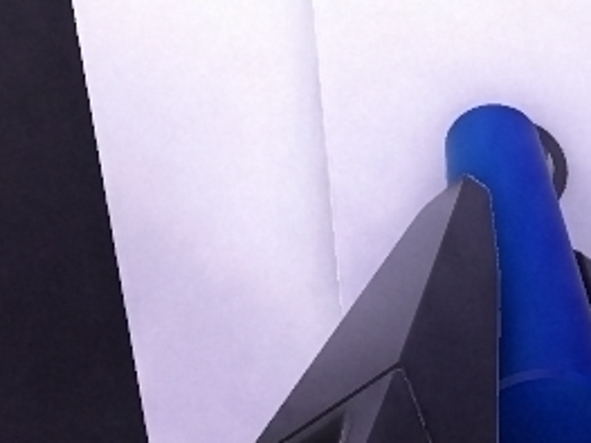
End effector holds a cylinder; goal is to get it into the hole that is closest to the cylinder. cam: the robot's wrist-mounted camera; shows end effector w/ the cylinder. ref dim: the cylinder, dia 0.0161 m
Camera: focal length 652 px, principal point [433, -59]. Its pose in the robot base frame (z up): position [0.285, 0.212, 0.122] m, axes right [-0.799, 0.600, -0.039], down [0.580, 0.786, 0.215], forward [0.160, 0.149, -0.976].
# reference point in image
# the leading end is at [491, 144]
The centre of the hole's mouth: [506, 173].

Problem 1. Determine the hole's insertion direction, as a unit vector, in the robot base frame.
[0.00, 0.00, -1.00]

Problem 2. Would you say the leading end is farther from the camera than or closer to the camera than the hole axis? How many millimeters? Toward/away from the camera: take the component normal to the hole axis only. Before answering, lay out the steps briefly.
Leading end at [491, 144], hole at [506, 173]
Gap along the axis ≈ 5.2 mm
Pushed straight in, it lands at [490, 129]
Its miss has a component of 45.4 px closer to the camera
Scale that way ≈ 5.06 px/mm
Offset = 45.4 / 5.06 = 9.0 mm
Answer: 9.0 mm closer

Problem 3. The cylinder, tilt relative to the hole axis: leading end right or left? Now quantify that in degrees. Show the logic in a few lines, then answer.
Leading end at [491, 144]
30 mm back along its center line: [516, 283]
If it were straight, that would be at [503, 268]
The difference has a component of 11.4 px right
At about 7.96 px/mm, that's 11.4 / 7.96 = 1.4 mm
Its back end leans asin(1.4 / 30) = 3° that way, so its leading end points left
Answer: 3° left

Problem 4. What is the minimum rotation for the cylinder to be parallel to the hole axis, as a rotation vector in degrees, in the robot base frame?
[5, 0, 0]

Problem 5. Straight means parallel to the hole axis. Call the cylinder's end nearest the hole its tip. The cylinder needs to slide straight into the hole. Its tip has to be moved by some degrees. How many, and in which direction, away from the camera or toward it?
5 degrees, away from the camera.

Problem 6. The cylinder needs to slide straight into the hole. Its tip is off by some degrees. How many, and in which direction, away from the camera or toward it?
5 degrees, toward the camera.

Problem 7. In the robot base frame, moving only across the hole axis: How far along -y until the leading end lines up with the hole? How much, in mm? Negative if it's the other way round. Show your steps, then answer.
Move right ≈ 2.0 mm, along [-0.87, 0.50, 0.00]
Move farther from the camera ≈ 9.0 mm, along [0.50, 0.87, 0.00]
y: 2.0 × 0.5 + 9.0 × 0.87 = 8.8 mm
Answer: -8.8

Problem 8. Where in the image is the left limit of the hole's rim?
[459, 177]

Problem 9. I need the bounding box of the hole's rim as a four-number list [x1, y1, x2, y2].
[459, 130, 553, 215]

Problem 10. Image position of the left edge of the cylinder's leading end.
[444, 149]

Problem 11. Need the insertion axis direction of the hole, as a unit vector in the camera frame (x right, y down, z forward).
[0.04, -0.22, 0.98]

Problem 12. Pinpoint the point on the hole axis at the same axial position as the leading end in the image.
[508, 190]
